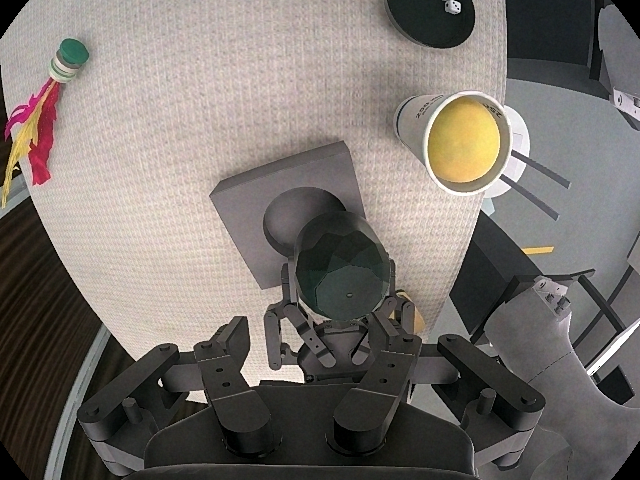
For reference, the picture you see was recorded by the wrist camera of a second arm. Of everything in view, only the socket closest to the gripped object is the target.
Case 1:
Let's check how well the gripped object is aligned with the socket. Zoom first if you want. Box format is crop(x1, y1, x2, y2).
crop(190, 80, 430, 320)
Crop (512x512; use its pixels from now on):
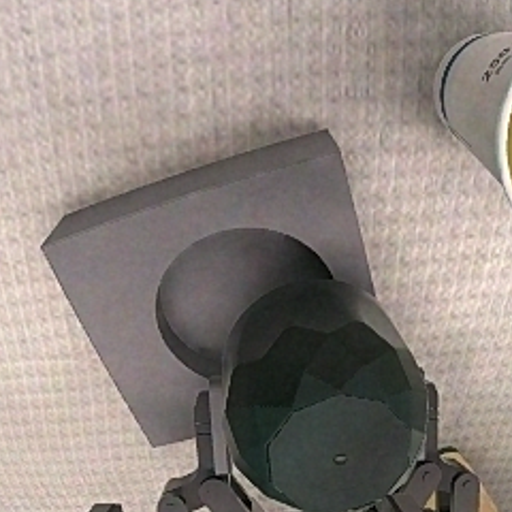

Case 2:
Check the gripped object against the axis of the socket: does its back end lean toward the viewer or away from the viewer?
toward

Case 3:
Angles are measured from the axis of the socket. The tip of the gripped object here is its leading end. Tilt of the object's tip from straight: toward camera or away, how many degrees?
Away, 11°

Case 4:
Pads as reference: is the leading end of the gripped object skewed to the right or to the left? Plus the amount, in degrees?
1 deg right

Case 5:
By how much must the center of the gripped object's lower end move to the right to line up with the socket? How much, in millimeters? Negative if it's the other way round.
-25

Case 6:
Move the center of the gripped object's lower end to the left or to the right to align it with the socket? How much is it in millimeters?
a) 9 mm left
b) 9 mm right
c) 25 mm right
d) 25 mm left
d

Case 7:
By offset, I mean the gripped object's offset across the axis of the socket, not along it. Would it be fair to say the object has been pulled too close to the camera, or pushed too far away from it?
pushed

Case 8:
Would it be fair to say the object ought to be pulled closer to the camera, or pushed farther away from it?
pulled

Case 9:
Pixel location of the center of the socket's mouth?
[247, 313]

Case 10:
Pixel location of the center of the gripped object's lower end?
[314, 366]

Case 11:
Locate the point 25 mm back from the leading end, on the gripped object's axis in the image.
[322, 395]

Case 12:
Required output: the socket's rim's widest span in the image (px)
184

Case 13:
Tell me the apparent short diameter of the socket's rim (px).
158

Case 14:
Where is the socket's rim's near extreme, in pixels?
[236, 227]

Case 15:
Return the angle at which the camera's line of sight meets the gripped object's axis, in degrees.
27

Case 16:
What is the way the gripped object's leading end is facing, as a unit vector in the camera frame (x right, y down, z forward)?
[-0.06, -0.40, 0.92]

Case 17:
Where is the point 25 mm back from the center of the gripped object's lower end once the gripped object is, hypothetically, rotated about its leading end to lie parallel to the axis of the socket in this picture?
[321, 405]

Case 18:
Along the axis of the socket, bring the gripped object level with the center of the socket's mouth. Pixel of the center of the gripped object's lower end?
[311, 347]
